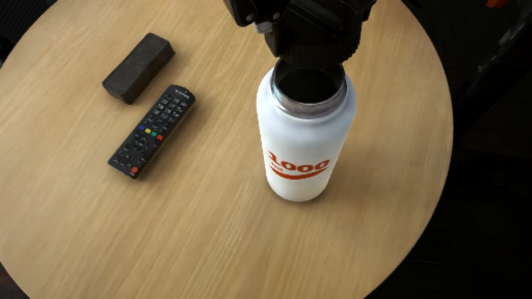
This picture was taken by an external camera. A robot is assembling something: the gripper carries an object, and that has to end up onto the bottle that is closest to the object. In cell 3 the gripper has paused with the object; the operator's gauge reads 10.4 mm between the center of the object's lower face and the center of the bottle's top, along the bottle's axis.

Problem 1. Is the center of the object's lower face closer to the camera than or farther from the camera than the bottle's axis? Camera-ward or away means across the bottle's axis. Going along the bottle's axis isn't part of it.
Farther
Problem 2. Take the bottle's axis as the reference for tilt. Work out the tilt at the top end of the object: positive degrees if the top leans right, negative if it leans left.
-5°
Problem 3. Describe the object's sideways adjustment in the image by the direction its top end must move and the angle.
Right, 5°
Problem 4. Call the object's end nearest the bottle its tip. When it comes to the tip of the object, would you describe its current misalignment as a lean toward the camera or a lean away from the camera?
Toward
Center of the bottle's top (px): (308, 74)
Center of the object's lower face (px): (315, 39)
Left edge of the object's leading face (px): (273, 39)
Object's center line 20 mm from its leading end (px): (315, 17)
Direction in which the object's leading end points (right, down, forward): [0.12, 0.53, 0.84]
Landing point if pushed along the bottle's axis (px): (314, 48)
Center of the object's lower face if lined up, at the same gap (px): (309, 66)
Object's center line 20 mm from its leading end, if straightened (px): (318, 20)
